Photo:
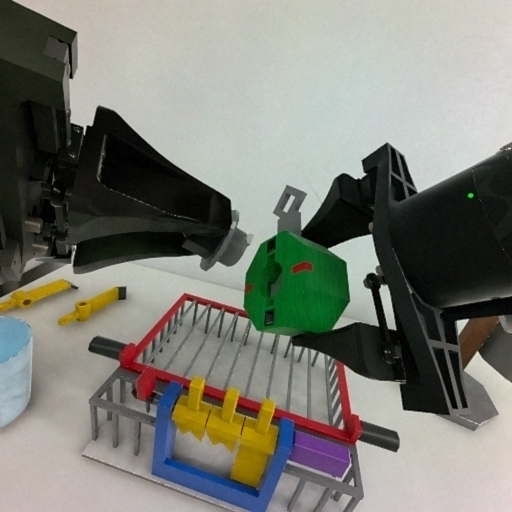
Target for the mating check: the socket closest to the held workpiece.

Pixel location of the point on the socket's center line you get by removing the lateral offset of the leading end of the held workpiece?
[232, 268]
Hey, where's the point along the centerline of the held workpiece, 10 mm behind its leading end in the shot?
[225, 243]
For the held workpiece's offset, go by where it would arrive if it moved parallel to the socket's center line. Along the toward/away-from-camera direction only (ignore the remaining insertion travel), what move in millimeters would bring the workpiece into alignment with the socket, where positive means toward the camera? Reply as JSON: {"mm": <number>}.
{"mm": -2.0}
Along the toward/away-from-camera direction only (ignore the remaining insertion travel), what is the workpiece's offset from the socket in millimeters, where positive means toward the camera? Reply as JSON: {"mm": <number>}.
{"mm": 2.0}
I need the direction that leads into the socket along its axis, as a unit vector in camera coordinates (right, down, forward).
[0.82, 0.27, 0.51]
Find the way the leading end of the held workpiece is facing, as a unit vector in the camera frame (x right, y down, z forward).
[0.81, 0.47, 0.35]
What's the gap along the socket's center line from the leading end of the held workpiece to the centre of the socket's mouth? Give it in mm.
30.1 mm
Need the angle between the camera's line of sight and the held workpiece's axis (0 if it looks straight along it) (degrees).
73
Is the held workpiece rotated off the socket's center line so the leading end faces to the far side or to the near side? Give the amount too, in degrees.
9° to the near side
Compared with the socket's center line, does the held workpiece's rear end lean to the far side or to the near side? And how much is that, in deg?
9° to the far side
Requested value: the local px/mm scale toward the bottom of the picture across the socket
1.5
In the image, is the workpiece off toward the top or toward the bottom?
Top
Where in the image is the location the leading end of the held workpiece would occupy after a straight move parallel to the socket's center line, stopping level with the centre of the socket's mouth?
[277, 263]
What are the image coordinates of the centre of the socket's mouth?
[270, 279]
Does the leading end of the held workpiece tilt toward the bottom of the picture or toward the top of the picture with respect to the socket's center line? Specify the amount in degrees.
11° down
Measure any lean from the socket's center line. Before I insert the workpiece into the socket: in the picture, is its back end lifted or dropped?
Lifted
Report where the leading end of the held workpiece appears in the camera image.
[239, 251]
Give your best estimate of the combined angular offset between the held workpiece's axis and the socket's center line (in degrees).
15
